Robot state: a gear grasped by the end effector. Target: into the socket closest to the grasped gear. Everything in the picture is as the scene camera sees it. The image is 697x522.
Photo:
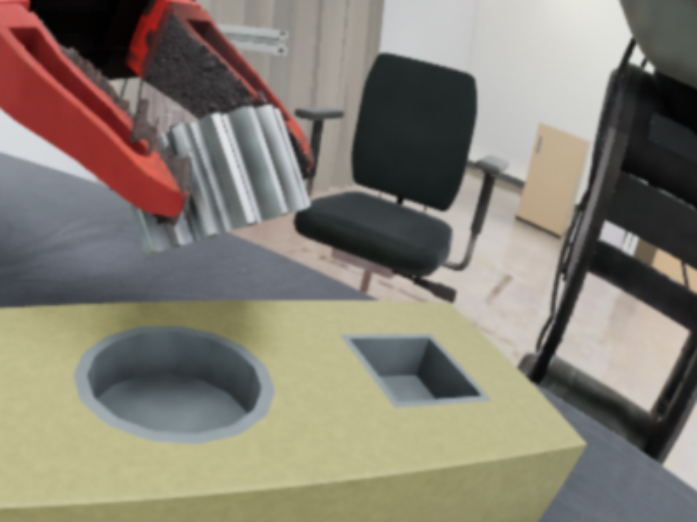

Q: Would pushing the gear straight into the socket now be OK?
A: Not yet. Swing the gear's rear end 23° right and 19° to the near side, pivoting on its lower end. Shift the gear 9.4 mm left and 13.2 mm to the near side. Then push it straight in.
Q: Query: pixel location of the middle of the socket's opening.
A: [175, 376]
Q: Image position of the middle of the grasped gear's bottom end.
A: [228, 229]
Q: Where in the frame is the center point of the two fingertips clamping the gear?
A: [231, 187]
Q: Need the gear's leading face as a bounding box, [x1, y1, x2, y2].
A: [147, 206, 310, 254]
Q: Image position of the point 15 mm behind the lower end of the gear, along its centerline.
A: [209, 171]
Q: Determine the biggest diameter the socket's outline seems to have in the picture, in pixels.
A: 174 px
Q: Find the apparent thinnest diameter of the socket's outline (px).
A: 100 px
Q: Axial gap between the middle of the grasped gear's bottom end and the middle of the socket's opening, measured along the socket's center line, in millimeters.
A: 36.4 mm
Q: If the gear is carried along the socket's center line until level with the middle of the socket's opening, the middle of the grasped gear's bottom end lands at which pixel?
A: [213, 353]
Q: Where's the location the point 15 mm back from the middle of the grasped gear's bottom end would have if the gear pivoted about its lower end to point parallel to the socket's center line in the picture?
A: [234, 171]
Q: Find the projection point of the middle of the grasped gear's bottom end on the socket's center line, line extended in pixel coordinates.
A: [186, 244]
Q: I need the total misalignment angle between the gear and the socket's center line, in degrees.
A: 30°
